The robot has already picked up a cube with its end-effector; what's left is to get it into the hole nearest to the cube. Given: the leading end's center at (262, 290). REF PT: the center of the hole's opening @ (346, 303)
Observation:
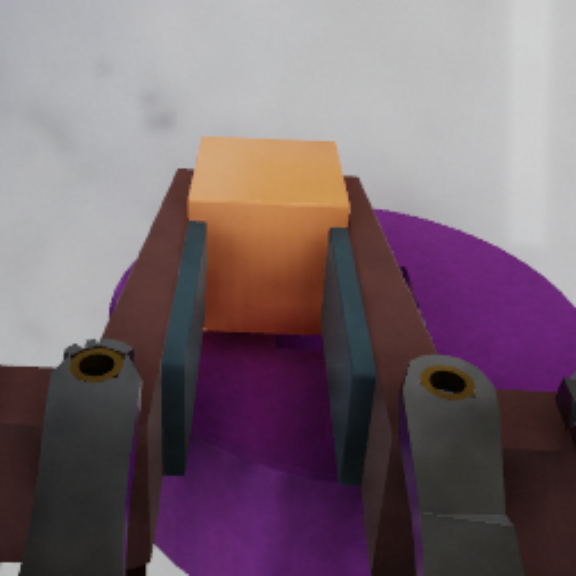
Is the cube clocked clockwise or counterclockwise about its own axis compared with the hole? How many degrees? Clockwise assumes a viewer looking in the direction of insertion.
clockwise, 1°
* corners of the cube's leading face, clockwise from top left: (200, 250), (325, 256), (336, 337), (187, 331)
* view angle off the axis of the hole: 57°
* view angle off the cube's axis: 57°
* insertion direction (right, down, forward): [-0.03, 0.90, 0.43]
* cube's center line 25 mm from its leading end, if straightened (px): (268, 177)
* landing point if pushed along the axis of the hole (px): (261, 299)
